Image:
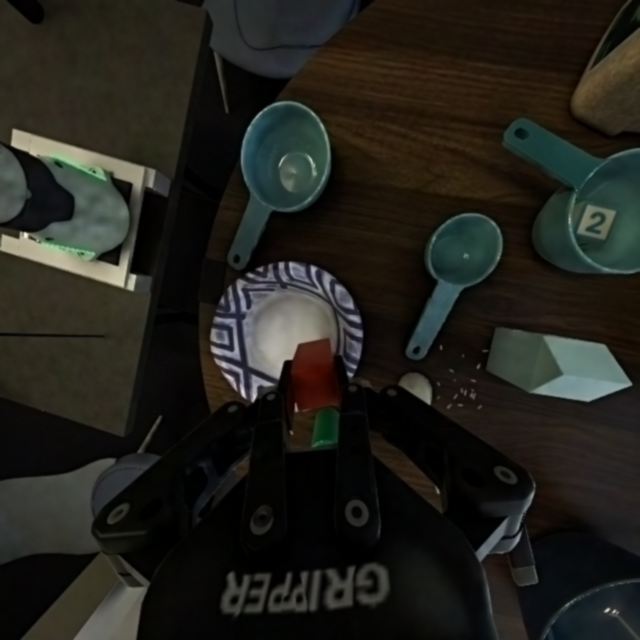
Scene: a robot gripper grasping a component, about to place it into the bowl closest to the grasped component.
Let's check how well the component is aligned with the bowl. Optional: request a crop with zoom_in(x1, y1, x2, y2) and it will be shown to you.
zoom_in(150, 160, 530, 540)
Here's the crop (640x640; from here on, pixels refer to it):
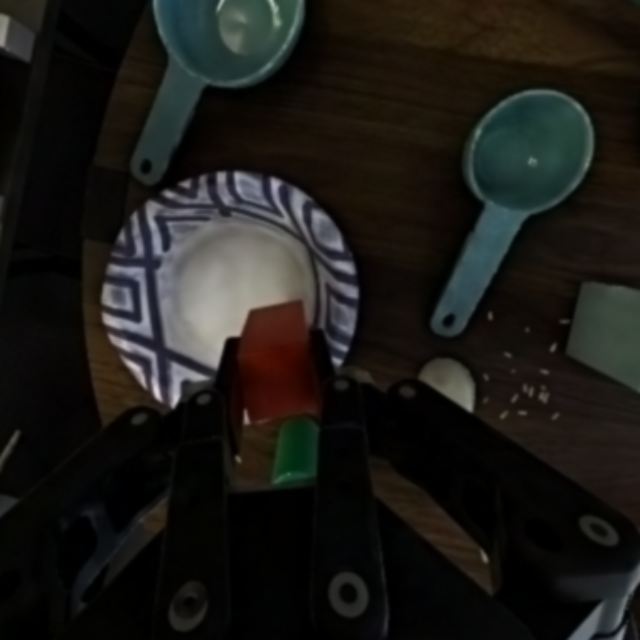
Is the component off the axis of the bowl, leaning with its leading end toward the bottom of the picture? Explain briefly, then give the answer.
Leading end at [281, 329]
50 mm back along its center line: [278, 372]
If it were straight, that would be at [271, 362]
The difference has a component of 9.8 px toward the bottom of the picture
At about 2.35 px/mm, that's 9.8 / 2.35 = 4.2 mm
Its rear end leans asin(4.2 / 50) = 5° that way, so its leading end points toward the top of the picture
=> no
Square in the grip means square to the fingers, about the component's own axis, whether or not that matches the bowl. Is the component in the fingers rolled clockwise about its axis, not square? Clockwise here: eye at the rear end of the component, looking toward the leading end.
no
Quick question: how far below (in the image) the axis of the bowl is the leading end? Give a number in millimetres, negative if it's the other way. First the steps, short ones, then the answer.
Leading end at [281, 329], bowl at [227, 303]
Gap along the axis ≈ 12.8 mm
Pushed straight in, it lands at [283, 323]
Its miss has a component of 18.7 px toward the bottom of the picture
Scale that way ≈ 1.69 px/mm
Offset = 18.7 / 1.69 = 11.1 mm
=> 11.1
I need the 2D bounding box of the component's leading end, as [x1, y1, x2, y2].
[248, 298, 313, 359]
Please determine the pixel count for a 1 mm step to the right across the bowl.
1.7
